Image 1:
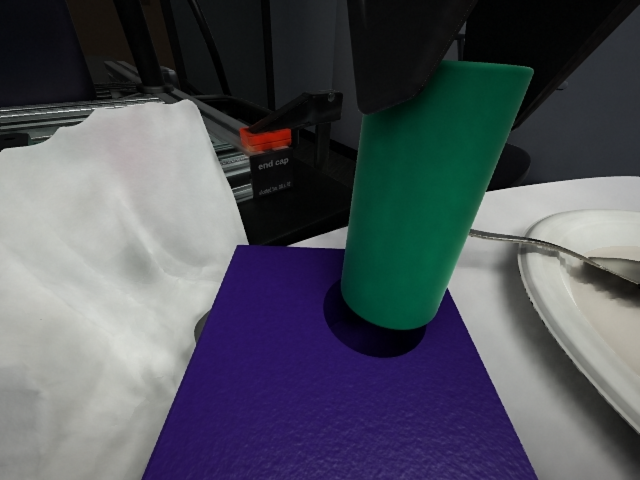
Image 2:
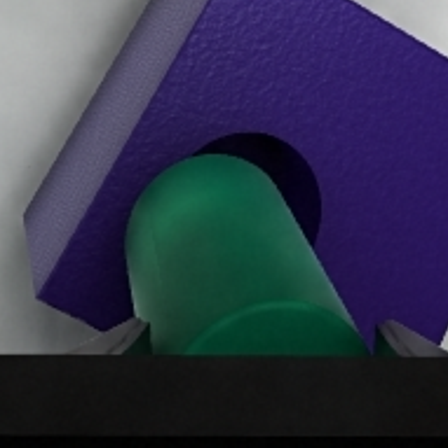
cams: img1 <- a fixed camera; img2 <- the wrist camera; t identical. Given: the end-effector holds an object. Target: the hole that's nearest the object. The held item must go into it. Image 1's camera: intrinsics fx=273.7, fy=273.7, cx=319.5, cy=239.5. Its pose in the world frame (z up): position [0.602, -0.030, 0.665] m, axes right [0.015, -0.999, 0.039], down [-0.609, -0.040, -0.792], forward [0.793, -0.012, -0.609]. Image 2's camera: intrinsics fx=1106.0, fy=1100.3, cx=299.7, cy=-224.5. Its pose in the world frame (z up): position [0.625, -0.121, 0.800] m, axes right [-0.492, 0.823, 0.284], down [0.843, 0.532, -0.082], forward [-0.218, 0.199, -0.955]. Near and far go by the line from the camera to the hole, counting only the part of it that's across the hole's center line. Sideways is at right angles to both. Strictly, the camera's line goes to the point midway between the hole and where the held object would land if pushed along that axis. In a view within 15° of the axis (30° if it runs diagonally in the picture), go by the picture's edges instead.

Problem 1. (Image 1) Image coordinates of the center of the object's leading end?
[387, 292]

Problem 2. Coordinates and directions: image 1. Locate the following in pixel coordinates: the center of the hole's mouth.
[373, 308]

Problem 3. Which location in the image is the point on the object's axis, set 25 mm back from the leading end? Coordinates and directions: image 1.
[406, 219]

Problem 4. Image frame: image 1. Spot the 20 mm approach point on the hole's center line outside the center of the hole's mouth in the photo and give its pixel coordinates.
[386, 257]

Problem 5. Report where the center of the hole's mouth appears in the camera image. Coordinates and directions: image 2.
[242, 216]

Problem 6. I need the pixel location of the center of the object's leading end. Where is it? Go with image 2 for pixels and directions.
[207, 235]

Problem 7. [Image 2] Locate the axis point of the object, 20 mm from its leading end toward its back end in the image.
[224, 284]

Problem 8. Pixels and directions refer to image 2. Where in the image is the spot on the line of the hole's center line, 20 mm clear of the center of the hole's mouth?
[271, 253]

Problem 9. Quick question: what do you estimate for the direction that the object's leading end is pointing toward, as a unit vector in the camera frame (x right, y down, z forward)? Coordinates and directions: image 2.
[-0.22, 0.01, 0.98]

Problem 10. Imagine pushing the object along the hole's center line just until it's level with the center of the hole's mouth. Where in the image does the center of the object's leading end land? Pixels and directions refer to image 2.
[205, 232]

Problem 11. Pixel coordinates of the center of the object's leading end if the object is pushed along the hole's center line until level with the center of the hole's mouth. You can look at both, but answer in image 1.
[386, 295]

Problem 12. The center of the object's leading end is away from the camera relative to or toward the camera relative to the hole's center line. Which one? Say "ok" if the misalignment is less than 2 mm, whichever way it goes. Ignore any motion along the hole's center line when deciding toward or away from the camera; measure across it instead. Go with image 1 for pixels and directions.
away

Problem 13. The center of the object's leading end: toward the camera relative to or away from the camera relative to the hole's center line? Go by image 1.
away

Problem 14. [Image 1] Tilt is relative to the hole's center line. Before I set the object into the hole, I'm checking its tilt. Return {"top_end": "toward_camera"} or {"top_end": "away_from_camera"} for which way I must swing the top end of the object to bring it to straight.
{"top_end": "toward_camera"}

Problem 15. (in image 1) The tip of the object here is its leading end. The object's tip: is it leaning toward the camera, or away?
toward

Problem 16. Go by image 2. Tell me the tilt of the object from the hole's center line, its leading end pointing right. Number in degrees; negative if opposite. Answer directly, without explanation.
4

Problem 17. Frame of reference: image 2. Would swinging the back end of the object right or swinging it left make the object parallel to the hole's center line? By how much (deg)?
4 degrees right
